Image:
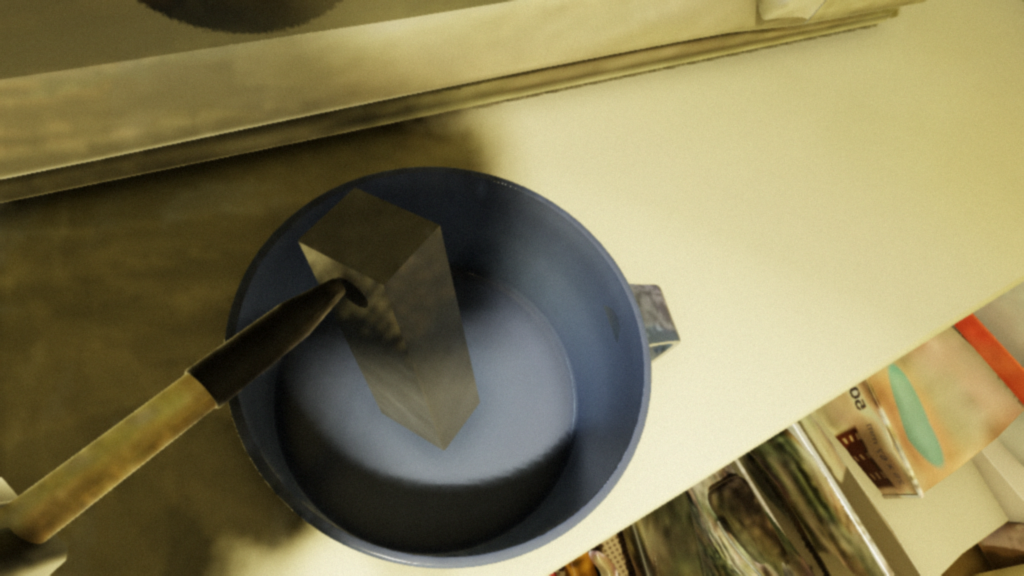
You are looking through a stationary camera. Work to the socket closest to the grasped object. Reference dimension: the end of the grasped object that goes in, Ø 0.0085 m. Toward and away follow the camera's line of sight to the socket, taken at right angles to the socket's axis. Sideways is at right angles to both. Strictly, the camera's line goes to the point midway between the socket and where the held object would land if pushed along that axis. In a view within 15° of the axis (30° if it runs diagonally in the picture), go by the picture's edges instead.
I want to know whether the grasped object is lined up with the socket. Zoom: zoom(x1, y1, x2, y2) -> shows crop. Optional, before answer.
zoom(200, 220, 410, 430)
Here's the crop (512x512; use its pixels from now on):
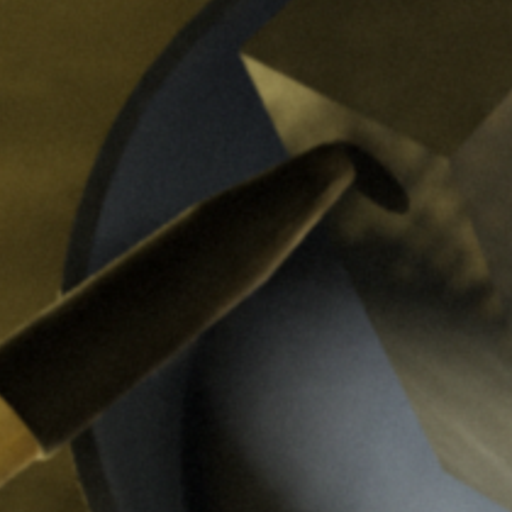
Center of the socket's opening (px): (369, 177)
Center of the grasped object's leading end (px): (339, 159)
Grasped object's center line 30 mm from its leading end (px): (47, 381)
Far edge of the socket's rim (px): (357, 189)
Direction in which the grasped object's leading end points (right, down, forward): [0.59, -0.56, 0.58]
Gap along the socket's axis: 1.5 mm
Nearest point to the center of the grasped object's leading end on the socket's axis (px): (358, 188)
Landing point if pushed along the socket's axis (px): (351, 148)
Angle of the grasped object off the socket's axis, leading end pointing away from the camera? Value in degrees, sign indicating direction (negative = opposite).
5
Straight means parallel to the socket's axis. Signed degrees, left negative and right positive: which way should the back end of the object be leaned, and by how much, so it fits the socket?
+7°
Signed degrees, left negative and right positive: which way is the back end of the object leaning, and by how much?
-7°
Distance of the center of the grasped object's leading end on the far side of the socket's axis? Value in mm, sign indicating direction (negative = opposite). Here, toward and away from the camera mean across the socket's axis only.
-2.3
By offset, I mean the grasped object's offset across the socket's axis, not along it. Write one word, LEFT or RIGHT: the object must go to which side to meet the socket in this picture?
RIGHT
